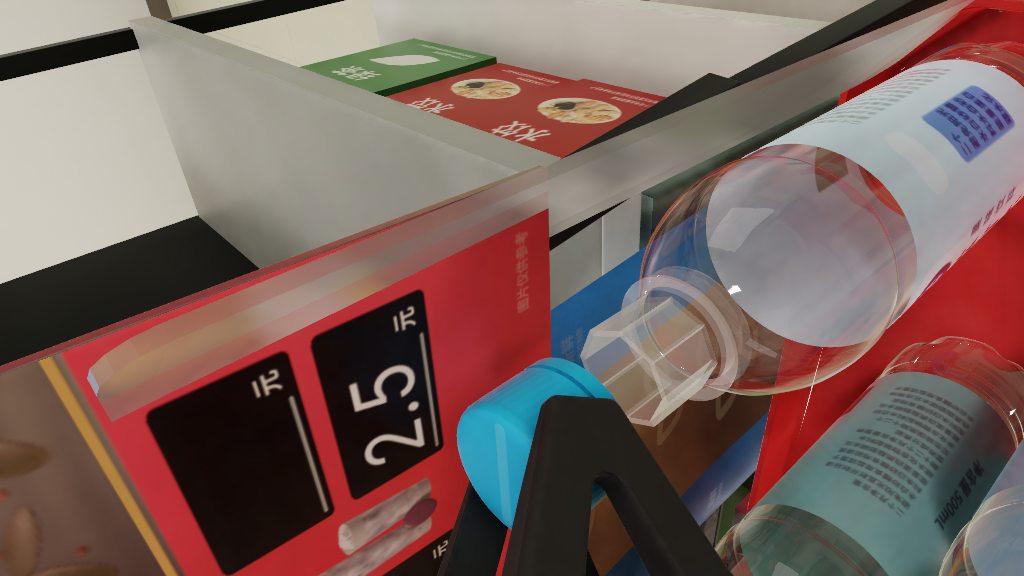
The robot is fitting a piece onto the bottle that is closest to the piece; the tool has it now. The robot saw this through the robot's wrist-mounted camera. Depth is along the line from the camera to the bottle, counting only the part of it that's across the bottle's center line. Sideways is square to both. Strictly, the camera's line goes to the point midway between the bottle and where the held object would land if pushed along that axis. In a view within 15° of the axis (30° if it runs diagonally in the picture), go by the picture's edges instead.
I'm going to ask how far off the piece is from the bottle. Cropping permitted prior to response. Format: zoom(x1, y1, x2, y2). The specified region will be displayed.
zoom(480, 256, 800, 576)
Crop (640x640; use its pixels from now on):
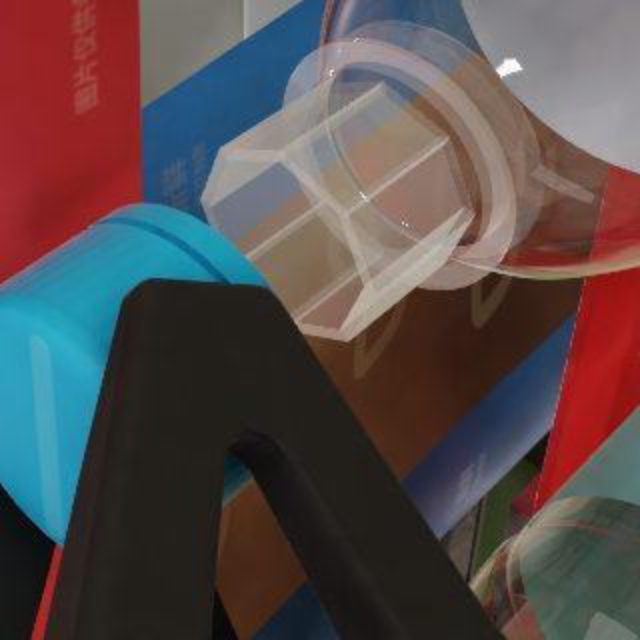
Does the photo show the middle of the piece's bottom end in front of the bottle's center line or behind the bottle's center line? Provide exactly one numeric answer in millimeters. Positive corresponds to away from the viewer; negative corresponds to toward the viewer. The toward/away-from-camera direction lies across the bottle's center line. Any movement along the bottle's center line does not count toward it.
2.4
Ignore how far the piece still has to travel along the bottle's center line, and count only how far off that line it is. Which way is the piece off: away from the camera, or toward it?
away
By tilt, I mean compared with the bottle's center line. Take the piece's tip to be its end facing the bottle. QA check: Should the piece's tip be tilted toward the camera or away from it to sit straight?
The tip should be tilted 5.9° toward the camera.
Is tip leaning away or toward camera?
away
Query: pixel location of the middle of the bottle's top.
(283, 243)
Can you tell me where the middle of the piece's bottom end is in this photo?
(189, 334)
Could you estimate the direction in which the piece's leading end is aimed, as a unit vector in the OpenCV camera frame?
[0.71, -0.36, 0.61]
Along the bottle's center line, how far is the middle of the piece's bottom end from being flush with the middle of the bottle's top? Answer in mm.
14.5 mm
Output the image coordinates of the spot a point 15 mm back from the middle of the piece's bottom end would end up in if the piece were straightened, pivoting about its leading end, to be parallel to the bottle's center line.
(81, 414)
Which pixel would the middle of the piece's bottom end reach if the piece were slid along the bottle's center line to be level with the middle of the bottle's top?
(283, 265)
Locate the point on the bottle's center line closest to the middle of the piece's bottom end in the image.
(188, 312)
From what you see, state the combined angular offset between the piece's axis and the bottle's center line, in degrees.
5.9
